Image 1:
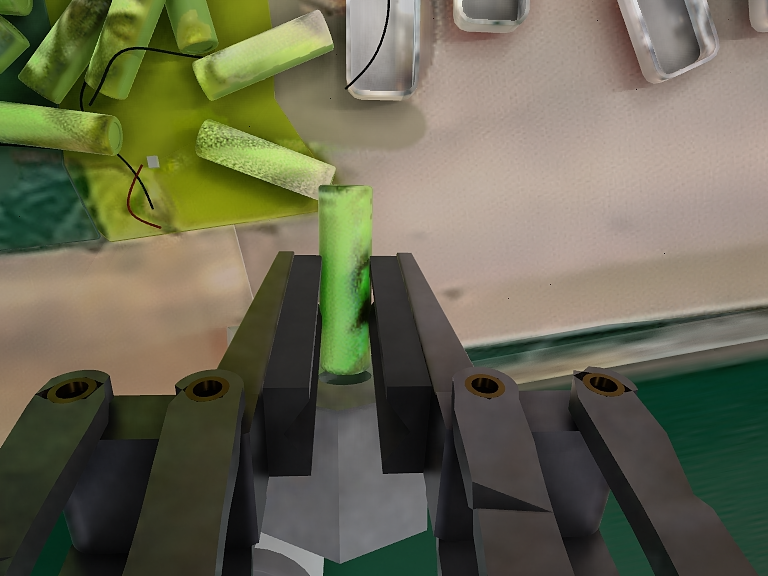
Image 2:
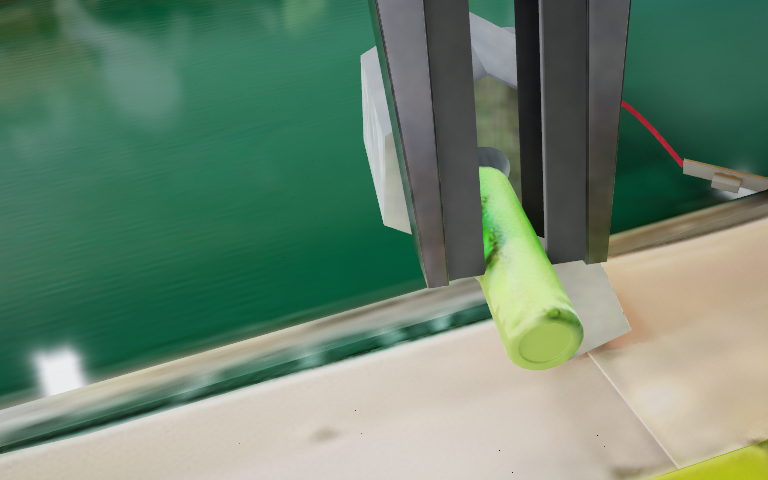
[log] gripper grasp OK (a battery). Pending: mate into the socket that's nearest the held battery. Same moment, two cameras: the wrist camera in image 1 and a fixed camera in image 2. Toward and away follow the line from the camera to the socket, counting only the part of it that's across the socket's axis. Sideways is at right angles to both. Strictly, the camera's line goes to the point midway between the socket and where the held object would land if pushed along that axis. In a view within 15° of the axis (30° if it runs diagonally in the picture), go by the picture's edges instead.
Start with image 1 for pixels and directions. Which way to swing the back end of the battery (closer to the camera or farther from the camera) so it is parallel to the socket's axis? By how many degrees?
Farther, 4 degrees
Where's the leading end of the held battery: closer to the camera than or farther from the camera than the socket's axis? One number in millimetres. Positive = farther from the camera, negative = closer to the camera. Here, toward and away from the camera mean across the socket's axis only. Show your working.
Image 1: leading end at [345, 366], socket at [344, 376]
Image 2: leading end at [479, 191], socket at [478, 173]
Let g be the gap along the axis, d the offset away from image 1's camera, and s the offset to the right in image 1
s ≈ 0.2 mm
In image 1 it looks 2.8 mm out along the axis: 0.95 g + 0.31 d = 2.8
In image 2 it looks 4.0 mm out along the axis: 0.63 g + 0.74 d - 0.25 s = 4.0
Solving: g = 1.6 mm, d = 4.1 mm
Answer: 4.1
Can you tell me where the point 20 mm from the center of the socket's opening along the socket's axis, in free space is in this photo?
[343, 307]
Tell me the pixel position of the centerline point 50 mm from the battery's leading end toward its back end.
[345, 192]
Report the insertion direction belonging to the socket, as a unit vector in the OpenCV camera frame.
[0.00, 0.99, 0.15]
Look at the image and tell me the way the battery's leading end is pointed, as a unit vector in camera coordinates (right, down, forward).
[-0.02, 0.98, 0.22]
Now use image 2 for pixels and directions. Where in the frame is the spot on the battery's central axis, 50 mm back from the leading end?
[542, 336]
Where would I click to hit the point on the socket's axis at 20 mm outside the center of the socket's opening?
[501, 227]
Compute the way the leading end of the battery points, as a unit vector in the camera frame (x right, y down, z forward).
[-0.13, -0.59, 0.80]
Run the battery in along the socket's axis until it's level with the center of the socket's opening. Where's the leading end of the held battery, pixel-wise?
[477, 187]
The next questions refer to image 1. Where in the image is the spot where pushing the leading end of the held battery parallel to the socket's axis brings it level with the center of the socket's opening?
[345, 371]
